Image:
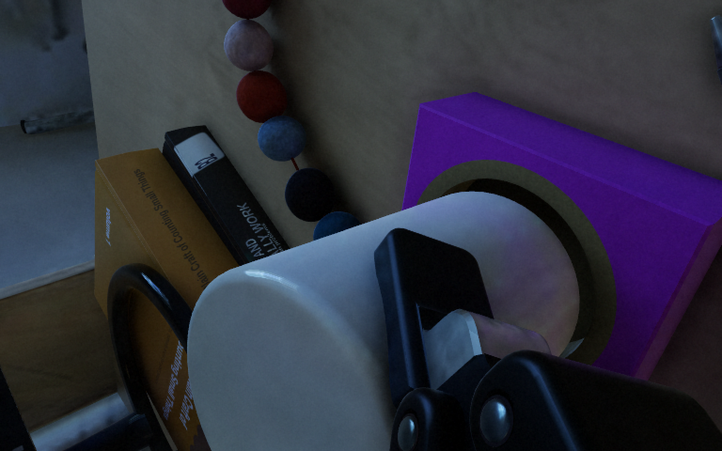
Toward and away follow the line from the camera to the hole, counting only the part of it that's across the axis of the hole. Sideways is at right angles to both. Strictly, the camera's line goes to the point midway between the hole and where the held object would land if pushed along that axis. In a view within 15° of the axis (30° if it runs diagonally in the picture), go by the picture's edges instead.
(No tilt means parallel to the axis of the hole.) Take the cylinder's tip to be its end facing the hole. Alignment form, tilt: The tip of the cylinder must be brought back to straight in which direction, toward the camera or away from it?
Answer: The tip must be brought back 9.7° toward the camera.
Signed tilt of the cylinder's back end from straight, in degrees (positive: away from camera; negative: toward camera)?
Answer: -9.7°
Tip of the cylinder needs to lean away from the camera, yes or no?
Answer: No
